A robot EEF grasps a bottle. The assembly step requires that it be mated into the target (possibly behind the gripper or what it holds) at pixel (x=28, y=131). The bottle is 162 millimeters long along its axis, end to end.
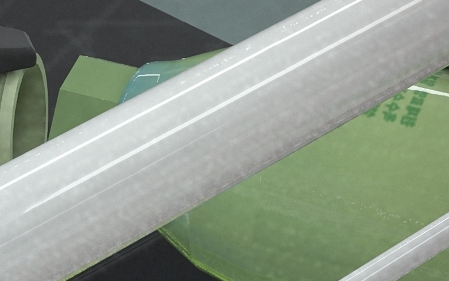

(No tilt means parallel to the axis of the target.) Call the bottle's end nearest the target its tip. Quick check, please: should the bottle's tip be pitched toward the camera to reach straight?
Yes
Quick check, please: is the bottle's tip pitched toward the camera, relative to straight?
No
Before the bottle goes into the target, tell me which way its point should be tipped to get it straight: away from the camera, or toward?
Toward
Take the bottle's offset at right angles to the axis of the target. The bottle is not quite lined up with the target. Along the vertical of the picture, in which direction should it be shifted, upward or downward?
Downward
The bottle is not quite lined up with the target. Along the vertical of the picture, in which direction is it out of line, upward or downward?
Upward
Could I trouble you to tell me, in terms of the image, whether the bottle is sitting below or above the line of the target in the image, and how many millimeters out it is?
Above, 3.6 mm
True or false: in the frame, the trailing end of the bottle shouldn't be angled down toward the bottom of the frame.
True
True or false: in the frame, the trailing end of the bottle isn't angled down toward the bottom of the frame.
False
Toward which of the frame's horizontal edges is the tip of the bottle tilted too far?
Toward the top edge
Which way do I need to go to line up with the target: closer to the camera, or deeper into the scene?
Deeper into the scene.
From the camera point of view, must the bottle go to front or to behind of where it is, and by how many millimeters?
To behind, 1.7 mm
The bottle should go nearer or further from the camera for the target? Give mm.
Further, 1.7 mm.
